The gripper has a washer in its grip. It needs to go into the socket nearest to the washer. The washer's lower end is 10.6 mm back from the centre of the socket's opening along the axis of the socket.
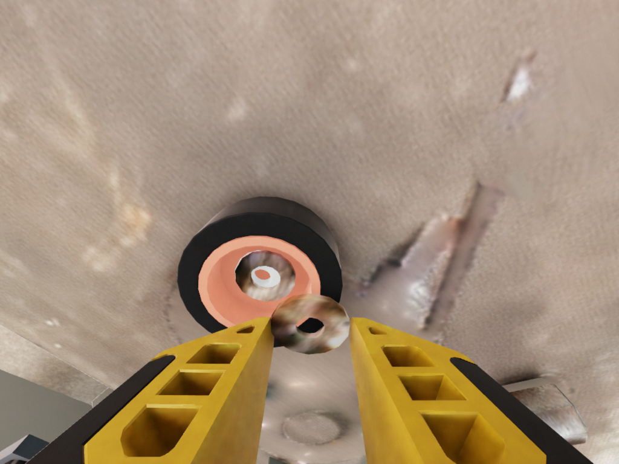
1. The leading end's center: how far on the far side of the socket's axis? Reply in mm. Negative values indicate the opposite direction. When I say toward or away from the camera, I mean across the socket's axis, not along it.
2.0
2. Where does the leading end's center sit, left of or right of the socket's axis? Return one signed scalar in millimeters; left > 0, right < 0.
-22.0
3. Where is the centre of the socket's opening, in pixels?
x=259, y=292
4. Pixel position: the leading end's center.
x=310, y=323
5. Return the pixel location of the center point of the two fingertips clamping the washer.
x=310, y=327
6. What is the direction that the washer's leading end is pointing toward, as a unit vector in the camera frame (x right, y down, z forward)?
[0.01, -0.44, 0.90]
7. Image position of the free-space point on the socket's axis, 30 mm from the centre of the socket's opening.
x=238, y=358
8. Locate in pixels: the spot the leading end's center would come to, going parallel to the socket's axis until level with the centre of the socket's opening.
x=310, y=303
